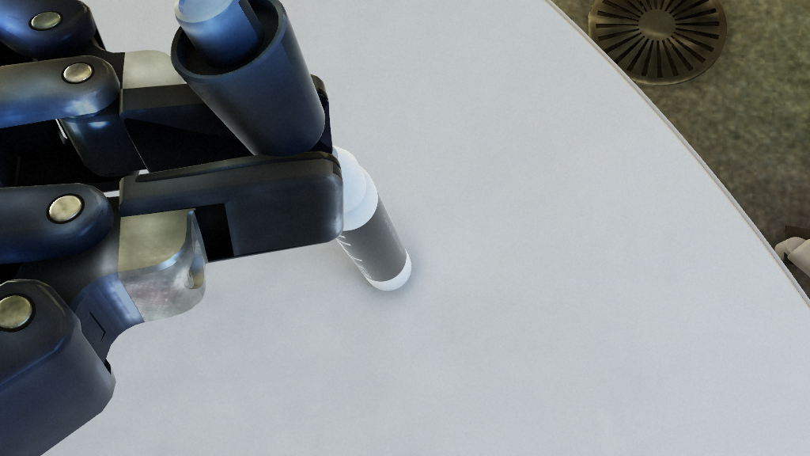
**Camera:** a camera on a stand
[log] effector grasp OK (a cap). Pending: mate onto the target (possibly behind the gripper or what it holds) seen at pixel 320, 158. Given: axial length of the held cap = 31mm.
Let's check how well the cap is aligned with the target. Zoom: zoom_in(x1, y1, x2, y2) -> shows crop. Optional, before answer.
zoom_in(190, 0, 510, 320)
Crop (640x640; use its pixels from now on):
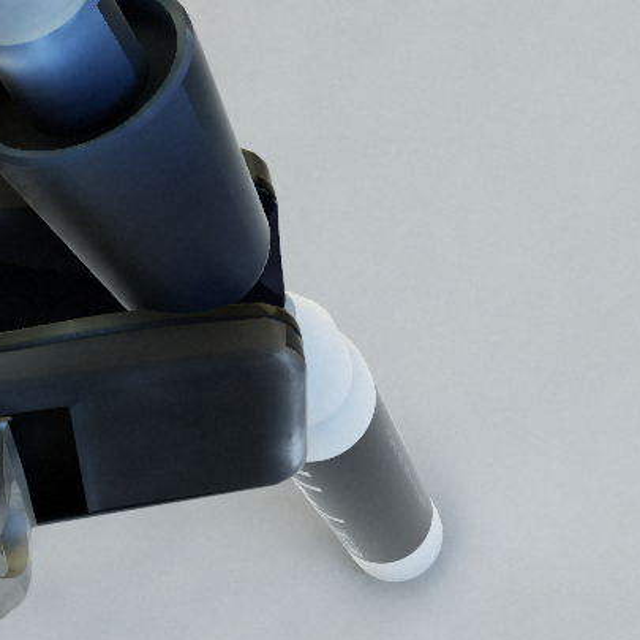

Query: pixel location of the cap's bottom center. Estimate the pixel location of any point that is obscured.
[193, 258]

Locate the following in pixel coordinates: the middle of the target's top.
[261, 317]

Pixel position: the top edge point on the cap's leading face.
[204, 192]

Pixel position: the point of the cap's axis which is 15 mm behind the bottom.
[123, 145]

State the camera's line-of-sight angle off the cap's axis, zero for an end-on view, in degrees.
45°

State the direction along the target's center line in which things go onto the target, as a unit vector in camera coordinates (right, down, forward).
[0.11, 0.28, 0.95]

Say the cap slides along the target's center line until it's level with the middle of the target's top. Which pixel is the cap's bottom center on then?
[262, 361]

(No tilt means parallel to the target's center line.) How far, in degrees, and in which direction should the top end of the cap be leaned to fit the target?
6° to the right

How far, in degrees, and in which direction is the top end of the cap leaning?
6° to the left

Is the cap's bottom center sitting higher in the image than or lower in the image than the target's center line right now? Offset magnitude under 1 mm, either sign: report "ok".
lower

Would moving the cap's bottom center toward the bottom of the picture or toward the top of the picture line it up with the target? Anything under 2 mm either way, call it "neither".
up

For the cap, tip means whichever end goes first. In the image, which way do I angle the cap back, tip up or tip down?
Tip up

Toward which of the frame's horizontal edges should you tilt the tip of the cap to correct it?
Toward the top edge

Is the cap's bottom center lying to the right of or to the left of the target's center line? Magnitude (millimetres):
0 mm

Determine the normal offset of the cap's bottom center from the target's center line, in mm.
5 mm
